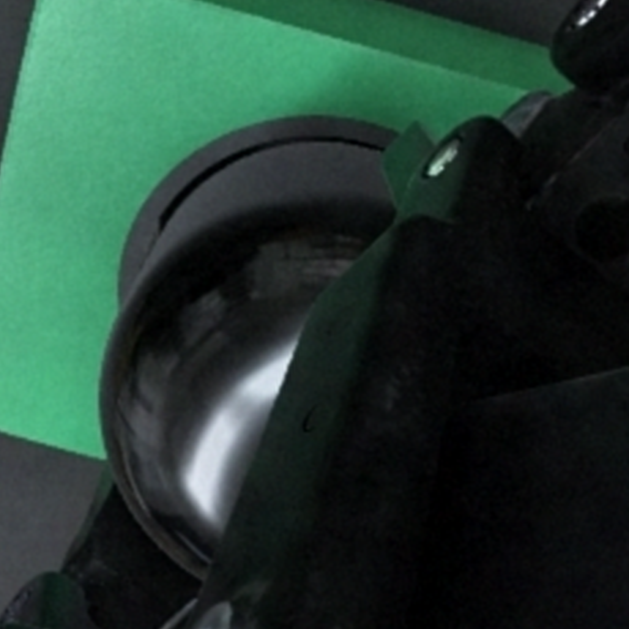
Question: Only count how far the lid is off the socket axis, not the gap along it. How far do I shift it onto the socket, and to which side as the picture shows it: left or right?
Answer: 0.9 mm to the left
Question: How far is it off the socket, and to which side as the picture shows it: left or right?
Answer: 0.9 mm to the right
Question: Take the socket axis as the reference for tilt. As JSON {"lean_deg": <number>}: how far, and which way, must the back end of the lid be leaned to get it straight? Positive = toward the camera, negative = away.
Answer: {"lean_deg": -9.8}
